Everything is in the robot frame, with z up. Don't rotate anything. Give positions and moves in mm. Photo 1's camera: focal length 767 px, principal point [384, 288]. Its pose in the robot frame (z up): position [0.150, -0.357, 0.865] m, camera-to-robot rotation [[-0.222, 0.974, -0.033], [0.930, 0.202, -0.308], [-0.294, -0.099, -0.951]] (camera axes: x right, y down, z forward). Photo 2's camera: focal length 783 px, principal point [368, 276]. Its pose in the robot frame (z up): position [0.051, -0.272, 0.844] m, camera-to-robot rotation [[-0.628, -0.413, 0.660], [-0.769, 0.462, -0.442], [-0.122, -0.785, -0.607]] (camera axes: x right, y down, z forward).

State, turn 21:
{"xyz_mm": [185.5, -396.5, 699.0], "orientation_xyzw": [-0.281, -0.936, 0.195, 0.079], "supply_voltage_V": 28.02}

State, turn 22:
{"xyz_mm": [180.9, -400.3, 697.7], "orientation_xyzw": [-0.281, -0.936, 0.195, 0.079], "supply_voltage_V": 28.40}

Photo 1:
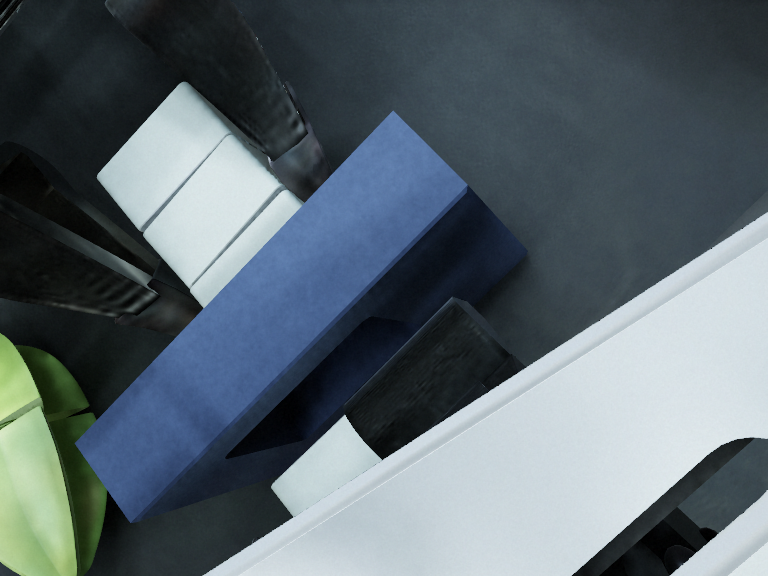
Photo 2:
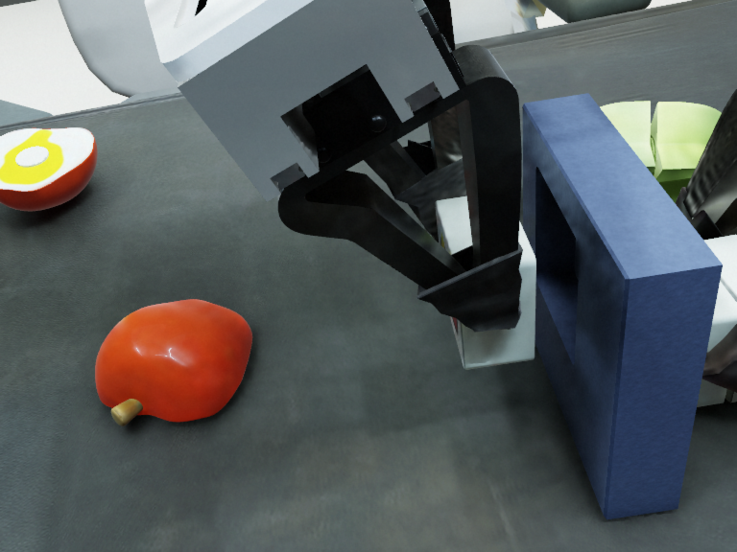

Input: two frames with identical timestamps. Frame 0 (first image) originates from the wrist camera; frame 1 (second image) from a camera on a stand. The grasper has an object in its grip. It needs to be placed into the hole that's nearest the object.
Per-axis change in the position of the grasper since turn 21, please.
[-4.6, -3.8, -1.3]

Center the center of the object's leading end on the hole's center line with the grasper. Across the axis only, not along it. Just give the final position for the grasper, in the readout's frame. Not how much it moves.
[179.8, -399.6, 700.4]
